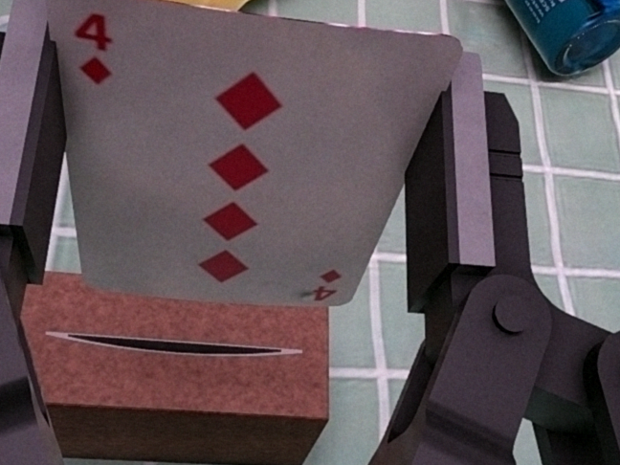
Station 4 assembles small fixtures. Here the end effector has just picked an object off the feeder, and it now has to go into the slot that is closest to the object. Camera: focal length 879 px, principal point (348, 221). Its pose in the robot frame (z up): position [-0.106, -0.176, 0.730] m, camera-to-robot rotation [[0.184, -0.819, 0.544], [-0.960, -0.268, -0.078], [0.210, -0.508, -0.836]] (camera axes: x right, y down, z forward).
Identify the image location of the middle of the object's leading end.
(219, 299)
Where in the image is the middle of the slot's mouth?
(176, 347)
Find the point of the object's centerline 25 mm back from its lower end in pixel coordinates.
(228, 241)
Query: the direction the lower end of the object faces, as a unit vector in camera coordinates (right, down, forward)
[-0.19, 0.51, 0.84]
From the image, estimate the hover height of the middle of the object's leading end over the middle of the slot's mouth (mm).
58.0
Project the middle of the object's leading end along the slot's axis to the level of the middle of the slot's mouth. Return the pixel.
(200, 393)
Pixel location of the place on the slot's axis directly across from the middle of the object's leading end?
(189, 244)
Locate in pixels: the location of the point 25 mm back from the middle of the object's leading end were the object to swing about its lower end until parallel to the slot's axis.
(231, 242)
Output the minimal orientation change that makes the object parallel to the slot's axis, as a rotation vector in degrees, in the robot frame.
[1, 0, 0]
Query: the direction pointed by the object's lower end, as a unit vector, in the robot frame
[0.00, -0.02, -1.00]
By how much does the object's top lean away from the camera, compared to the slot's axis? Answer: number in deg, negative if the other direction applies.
0
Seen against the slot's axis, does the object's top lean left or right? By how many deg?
1 deg left
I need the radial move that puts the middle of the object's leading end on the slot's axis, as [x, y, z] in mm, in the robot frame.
[10.9, 9.9, 0.0]
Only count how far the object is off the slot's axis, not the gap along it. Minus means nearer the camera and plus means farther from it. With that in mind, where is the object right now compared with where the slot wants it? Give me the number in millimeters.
-12.1 mm
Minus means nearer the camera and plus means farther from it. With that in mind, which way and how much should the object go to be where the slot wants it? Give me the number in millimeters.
+12.1 mm
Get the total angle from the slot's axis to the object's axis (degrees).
1
